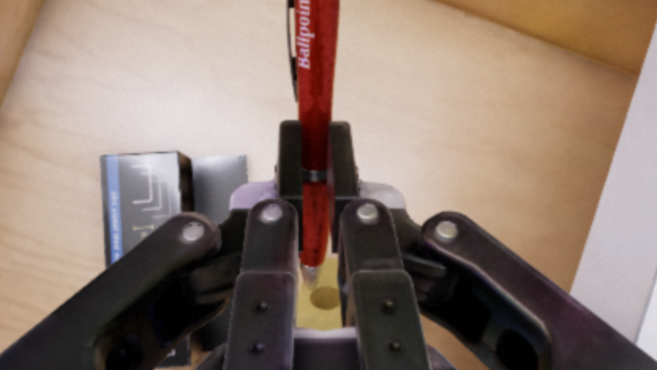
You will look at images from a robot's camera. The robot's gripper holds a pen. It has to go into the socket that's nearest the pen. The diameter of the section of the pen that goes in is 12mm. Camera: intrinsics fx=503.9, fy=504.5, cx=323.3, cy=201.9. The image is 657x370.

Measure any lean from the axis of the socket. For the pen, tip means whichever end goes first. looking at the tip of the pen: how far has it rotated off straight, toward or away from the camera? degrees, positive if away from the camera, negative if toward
+2°
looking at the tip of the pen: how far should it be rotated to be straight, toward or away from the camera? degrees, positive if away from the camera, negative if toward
-2°
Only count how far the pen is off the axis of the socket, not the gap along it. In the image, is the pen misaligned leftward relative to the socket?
Yes
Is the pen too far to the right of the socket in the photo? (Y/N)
N
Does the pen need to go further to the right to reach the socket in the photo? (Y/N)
Y
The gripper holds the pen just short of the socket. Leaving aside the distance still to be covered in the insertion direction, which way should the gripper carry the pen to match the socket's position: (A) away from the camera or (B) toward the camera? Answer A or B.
A
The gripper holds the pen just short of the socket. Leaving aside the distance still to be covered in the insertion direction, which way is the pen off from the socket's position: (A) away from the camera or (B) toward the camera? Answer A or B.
B
